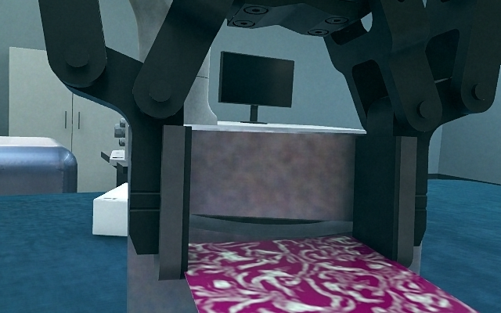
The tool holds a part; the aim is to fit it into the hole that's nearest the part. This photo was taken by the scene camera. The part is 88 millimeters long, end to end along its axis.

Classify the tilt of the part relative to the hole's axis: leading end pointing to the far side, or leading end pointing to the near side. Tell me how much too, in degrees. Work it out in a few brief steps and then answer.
Leading end at (267, 240)
30 mm back along its center line: (305, 276)
If it were straight, that would be at (272, 276)
The difference has a component of 6.7 px to the far side
At about 4.01 px/mm, that's 6.7 / 4.01 = 1.7 mm
Its back end leans asin(1.7 / 30) = 3° that way, so its leading end points to the near side
Final answer: 3° to the near side

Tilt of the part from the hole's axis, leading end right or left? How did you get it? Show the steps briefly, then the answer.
Leading end at (267, 240)
30 mm back along its center line: (305, 276)
If it were straight, that would be at (272, 276)
The difference has a component of 32.3 px right
At about 4.15 px/mm, that's 32.3 / 4.15 = 7.8 mm
Its back end leans asin(7.8 / 30) = 15° that way, so its leading end points left
Final answer: Left

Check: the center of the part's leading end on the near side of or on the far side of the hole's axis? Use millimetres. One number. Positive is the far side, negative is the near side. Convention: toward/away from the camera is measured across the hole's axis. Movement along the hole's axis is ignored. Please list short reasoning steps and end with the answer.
Leading end at (267, 240), hole at (264, 227)
Gap along the axis ≈ 12.2 mm
Pushed straight in, it lands at (265, 229)
Its miss has a component of 2.5 px to the far side
Scale that way ≈ 2.92 px/mm
Offset = 2.5 / 2.92 = 0.9 mm
Final answer: 0.9
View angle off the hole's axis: 15°
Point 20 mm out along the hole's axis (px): (267, 245)
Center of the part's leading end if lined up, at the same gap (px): (266, 237)
